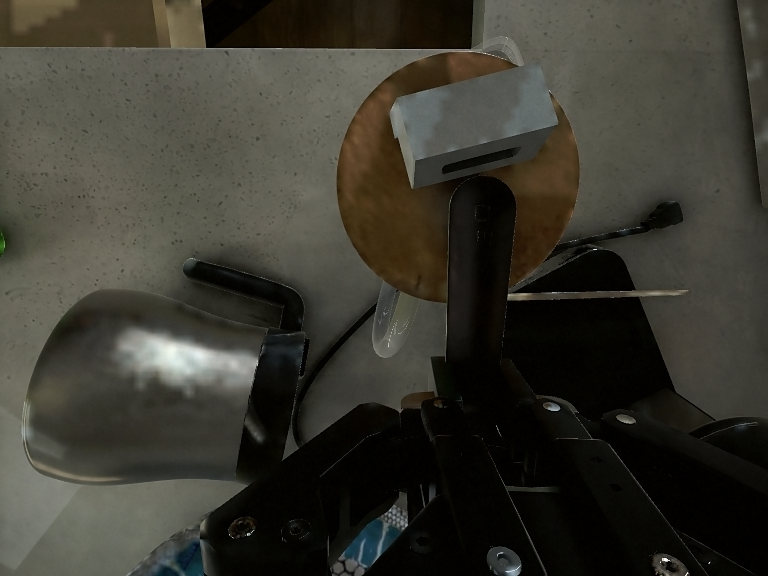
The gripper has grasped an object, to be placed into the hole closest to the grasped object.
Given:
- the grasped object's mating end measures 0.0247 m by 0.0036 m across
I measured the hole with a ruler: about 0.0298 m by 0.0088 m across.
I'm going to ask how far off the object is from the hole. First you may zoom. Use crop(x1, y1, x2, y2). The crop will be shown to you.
crop(400, 80, 720, 400)
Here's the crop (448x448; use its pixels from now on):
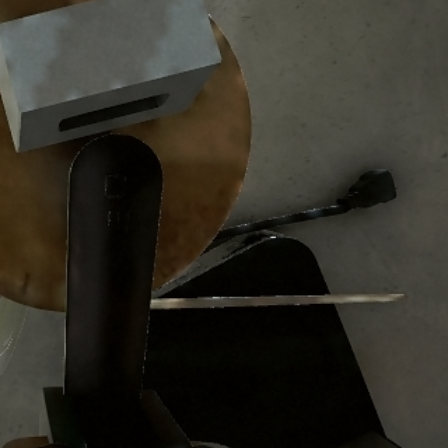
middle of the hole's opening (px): (112, 112)
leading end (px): (118, 134)
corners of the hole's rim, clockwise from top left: (60, 119), (171, 91), (162, 106), (56, 132)
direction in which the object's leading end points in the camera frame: [0.06, -1.00, -0.05]
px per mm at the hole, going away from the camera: 1.4
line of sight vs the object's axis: 78°
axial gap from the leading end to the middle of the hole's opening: 6.9 mm
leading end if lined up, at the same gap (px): (119, 136)
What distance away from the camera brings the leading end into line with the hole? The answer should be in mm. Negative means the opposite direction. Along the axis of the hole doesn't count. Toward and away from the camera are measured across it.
1.5
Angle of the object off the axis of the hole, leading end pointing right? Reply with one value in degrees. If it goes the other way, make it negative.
20
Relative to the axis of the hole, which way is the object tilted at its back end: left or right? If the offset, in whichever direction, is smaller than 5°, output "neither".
left
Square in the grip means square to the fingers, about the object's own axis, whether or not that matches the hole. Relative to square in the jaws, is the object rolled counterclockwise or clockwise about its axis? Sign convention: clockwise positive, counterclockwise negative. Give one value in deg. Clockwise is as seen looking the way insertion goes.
1
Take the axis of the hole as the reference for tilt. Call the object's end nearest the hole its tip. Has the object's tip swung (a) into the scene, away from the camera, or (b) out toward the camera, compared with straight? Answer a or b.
b
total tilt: 20°
